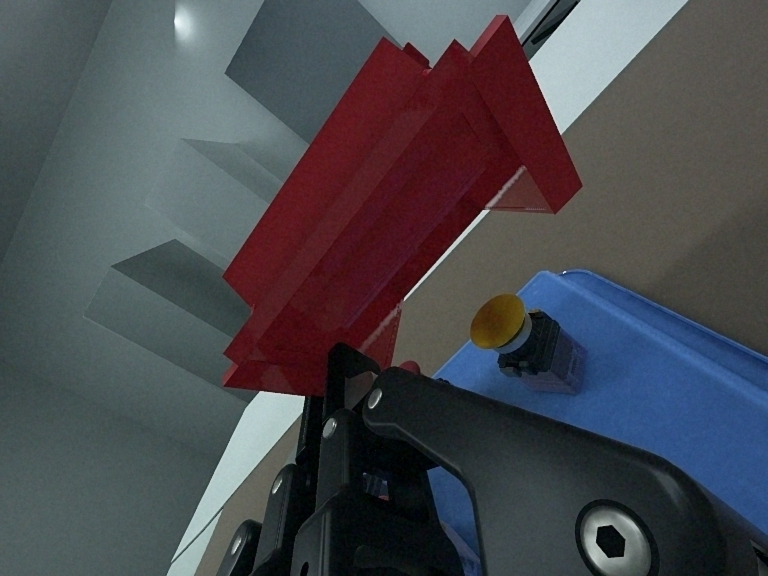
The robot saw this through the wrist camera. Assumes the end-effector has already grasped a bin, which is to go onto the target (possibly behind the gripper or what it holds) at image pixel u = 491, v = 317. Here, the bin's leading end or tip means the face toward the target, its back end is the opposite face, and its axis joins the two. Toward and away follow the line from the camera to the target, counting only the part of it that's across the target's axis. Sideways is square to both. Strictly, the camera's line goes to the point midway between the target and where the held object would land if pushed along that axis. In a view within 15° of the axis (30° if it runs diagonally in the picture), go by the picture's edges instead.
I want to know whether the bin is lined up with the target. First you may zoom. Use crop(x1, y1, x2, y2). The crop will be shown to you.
crop(200, 90, 640, 530)
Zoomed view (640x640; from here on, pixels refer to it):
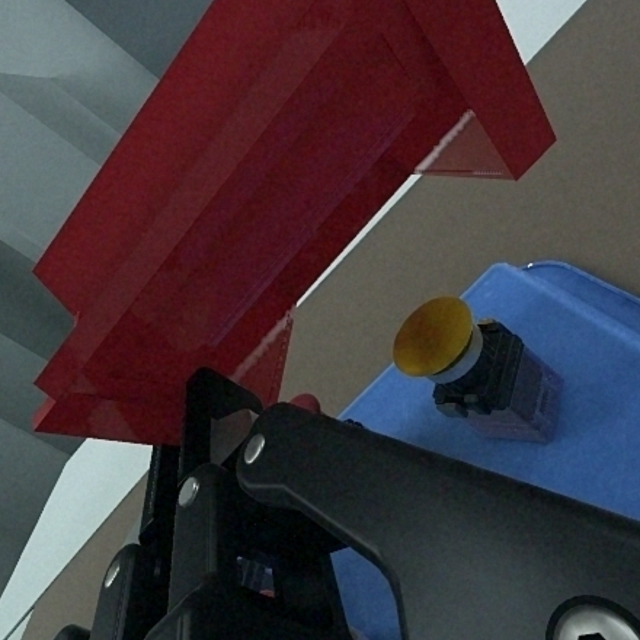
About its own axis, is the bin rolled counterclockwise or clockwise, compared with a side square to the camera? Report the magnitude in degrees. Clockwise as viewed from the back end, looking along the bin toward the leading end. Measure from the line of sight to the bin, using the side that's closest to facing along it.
clockwise, 6 degrees
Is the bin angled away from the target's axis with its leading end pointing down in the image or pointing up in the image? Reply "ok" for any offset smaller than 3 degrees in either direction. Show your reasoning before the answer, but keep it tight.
Leading end at (360, 263)
50 mm back along its center line: (264, 182)
If it were straight, that would be at (264, 184)
The difference has a component of 2.6 px up in the image
At about 2.67 px/mm, that's 2.6 / 2.67 = 1.0 mm
Its back end leans asin(1.0 / 50) = 1° that way, so its leading end points down in the image
=> ok
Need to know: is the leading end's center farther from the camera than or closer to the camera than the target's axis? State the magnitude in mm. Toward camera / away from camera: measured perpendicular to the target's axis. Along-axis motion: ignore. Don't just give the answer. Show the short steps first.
Leading end at (360, 263), target at (424, 330)
Gap along the axis ≈ 42.2 mm
Pushed straight on, it lands at (431, 322)
Its miss has a component of 0.1 px closer to the camera
Scale that way ≈ 1.38 px/mm
Offset = 0.1 / 1.38 = 0.1 mm
=> closer, 0.1 mm
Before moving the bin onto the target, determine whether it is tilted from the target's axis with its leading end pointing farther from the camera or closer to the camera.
closer
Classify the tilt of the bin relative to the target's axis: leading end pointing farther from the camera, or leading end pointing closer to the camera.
closer
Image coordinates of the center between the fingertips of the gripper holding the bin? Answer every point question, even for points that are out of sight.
(211, 408)
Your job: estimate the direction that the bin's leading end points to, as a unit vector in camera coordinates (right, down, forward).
[0.77, 0.64, 0.07]
